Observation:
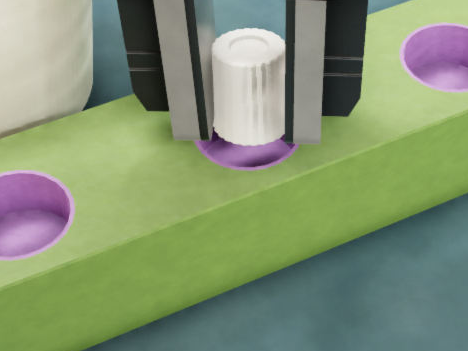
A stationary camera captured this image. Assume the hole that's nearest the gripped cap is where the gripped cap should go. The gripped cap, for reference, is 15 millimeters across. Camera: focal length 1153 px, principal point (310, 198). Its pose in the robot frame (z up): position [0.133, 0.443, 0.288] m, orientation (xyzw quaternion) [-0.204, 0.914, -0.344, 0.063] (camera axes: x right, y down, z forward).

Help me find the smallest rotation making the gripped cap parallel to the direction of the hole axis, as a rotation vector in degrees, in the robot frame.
[-10, -6, 0]
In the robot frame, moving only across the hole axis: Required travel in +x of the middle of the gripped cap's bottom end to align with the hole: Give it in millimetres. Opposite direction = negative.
+1
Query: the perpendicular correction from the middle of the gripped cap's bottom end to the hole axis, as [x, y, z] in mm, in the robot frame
[0.9, -0.1, 0.0]
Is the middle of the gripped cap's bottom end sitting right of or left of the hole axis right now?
right
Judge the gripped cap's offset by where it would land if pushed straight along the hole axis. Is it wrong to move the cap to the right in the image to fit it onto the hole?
Yes
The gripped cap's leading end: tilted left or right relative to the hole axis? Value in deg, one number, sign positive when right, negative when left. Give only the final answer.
+0.7
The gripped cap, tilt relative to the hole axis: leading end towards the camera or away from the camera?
towards
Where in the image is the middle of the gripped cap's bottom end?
(251, 124)
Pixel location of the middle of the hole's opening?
(247, 129)
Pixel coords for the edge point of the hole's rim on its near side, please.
(248, 167)
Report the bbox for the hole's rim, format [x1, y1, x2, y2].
[196, 94, 298, 167]
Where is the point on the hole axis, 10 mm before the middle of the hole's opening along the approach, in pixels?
(247, 93)
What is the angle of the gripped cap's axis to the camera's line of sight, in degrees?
56.0°
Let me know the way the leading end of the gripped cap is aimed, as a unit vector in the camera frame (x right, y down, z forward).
[0.00, 0.79, 0.61]
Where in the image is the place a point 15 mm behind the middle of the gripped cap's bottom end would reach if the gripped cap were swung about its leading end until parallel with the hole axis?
(250, 68)
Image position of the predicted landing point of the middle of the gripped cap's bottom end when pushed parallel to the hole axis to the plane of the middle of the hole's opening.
(251, 131)
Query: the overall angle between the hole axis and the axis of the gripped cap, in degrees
11.4°
